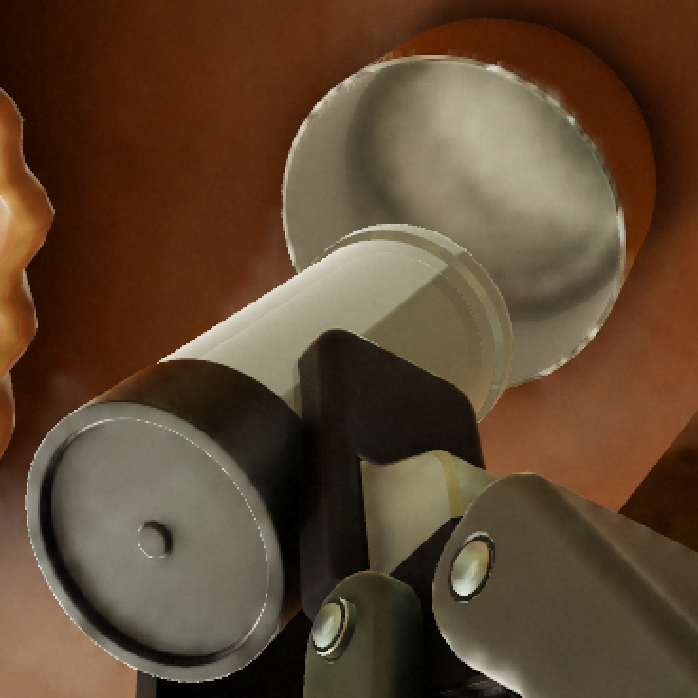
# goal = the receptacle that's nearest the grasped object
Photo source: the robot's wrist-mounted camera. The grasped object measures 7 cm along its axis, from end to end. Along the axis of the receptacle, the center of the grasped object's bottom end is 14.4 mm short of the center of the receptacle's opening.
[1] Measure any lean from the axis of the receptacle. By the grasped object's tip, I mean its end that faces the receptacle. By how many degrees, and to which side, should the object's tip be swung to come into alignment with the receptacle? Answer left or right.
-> 2 degrees, left

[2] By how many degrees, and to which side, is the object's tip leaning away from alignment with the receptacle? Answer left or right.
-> 2 degrees, right

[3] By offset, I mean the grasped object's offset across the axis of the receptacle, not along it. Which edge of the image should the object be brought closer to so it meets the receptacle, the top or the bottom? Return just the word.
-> top

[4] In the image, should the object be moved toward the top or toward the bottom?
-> Top

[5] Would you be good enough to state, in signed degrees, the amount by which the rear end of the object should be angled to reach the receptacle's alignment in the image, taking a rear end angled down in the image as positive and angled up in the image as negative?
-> +6°

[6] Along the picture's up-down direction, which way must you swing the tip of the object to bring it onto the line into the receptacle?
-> Upward
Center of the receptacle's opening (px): [443, 230]
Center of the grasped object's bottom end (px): [405, 332]
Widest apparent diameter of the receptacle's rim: 350 px
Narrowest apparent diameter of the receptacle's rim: 307 px
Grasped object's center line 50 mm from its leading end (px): [241, 468]
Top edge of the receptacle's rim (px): [453, 61]
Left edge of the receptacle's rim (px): [284, 201]
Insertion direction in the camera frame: [0.43, -0.37, 0.82]
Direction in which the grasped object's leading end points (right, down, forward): [0.47, -0.27, 0.84]
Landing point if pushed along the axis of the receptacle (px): [437, 293]
